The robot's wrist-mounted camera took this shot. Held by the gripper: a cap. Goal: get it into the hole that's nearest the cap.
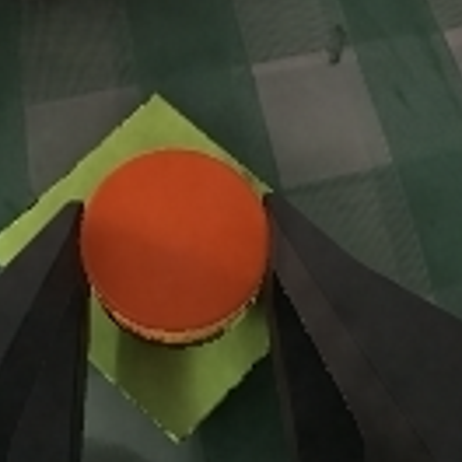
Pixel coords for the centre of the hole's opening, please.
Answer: (176, 263)

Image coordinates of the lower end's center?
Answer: (175, 255)

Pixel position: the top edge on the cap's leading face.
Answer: (175, 173)

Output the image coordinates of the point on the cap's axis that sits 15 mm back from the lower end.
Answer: (174, 238)

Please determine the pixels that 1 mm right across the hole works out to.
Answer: 5.0

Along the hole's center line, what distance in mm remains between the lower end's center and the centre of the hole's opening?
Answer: Can't tell exactly from nearly end-on: probably 0 to 11 mm. A look from the side would settle it.

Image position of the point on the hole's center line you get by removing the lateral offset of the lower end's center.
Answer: (176, 253)

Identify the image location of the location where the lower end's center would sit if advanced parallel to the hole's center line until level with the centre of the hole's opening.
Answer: (175, 265)
